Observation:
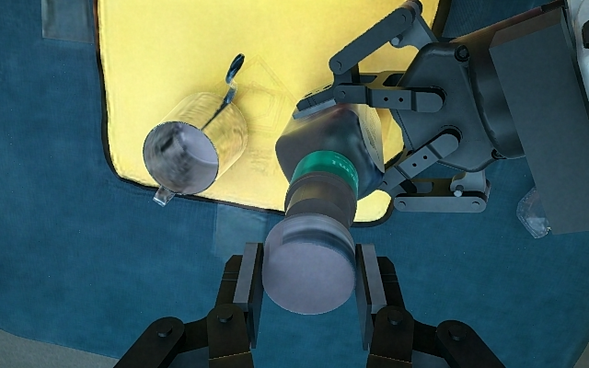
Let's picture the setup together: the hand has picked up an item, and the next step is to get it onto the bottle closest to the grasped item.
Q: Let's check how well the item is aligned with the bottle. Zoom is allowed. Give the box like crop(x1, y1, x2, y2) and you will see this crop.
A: crop(210, 150, 380, 320)
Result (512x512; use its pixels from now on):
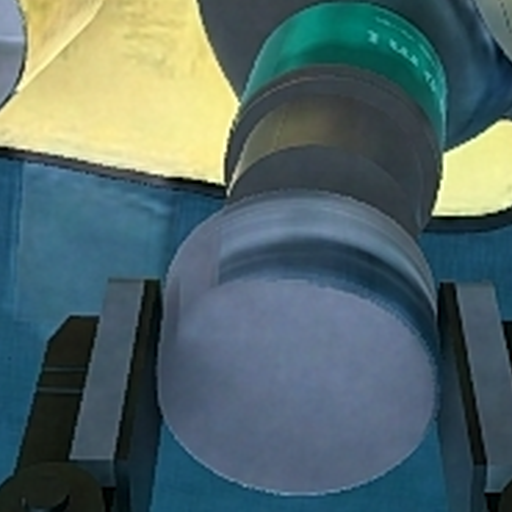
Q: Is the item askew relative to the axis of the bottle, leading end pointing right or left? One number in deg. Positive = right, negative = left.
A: -8
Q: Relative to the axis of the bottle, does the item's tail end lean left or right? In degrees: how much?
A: 8° right
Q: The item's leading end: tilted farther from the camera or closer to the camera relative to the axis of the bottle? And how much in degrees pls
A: 3° closer
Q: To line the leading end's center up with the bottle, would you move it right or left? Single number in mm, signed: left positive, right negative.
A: -1
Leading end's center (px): x=299, y=301
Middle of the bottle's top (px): x=318, y=234
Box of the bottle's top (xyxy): [220, 145, 417, 318]
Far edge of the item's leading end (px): x=274, y=402
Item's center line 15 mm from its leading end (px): x=298, y=368
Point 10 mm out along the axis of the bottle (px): x=310, y=267
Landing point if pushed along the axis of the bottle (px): x=315, y=231
